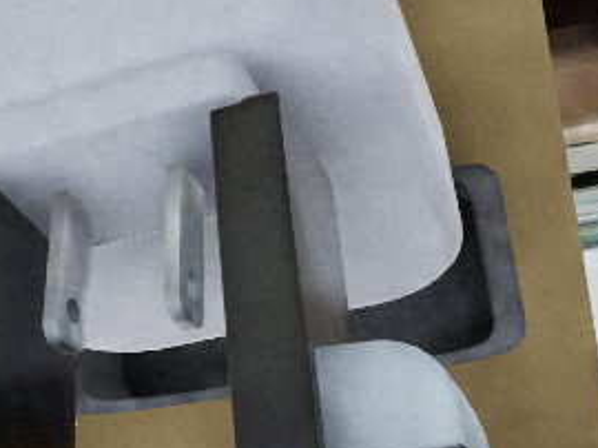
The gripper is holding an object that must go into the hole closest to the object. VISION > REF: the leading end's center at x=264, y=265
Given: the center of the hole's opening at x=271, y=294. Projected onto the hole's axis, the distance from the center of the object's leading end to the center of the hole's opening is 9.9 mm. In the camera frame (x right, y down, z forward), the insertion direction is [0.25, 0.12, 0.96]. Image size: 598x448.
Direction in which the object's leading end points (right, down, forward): [0.32, 0.43, 0.84]
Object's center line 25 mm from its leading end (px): x=202, y=185
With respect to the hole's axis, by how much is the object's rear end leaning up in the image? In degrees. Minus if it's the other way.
18.9
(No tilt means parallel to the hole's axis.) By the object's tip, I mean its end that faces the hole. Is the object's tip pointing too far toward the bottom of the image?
Yes
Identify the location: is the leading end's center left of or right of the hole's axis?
Right
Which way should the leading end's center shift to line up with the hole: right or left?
Left
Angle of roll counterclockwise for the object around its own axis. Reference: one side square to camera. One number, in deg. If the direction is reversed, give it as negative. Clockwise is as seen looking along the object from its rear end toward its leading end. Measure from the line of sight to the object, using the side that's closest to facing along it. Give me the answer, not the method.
-29.7
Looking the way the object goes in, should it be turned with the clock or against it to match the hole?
With it
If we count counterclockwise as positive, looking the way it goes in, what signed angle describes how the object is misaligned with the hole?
2.5°
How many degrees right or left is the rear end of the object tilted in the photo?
4.7° left.
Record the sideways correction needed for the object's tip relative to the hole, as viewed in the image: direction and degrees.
Left, 4.7°
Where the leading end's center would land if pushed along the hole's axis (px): x=280, y=271
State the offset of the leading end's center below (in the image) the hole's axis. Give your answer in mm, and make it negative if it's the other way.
-3
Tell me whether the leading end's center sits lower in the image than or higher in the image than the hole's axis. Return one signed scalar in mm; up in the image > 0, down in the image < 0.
3
